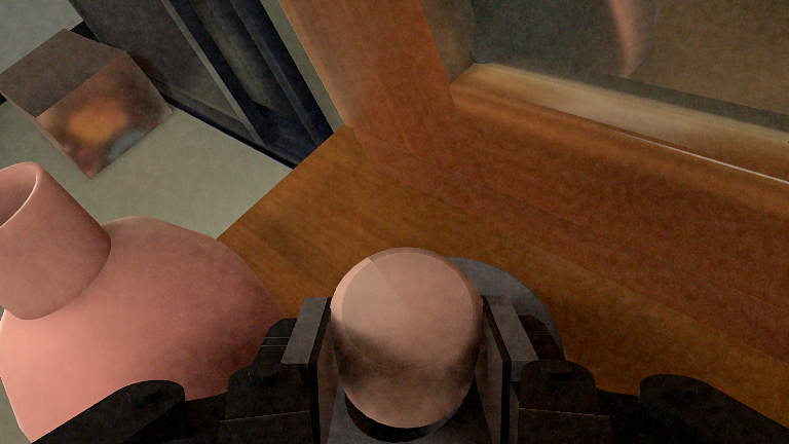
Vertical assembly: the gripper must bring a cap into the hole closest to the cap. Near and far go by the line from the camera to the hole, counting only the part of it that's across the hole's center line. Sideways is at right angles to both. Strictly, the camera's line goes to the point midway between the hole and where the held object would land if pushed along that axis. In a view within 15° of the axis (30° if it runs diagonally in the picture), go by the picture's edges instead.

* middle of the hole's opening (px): (406, 378)

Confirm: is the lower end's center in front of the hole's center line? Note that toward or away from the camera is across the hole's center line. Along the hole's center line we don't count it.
yes

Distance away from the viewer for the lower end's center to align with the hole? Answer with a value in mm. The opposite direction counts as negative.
1.6
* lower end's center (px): (406, 359)
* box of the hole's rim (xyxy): [344, 321, 471, 442]
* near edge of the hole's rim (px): (439, 427)

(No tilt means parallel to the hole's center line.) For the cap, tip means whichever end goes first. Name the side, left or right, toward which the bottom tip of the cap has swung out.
left

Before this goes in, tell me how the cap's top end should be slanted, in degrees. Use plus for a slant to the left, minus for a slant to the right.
+13°

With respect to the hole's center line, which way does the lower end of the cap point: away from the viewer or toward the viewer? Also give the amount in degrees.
19° away

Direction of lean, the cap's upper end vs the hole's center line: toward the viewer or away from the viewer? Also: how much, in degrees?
19° toward
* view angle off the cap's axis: 23°
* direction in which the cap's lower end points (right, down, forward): [0.01, 0.57, 0.82]
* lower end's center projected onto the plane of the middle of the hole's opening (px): (417, 376)
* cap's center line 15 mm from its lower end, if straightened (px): (383, 326)
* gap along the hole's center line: 8.3 mm
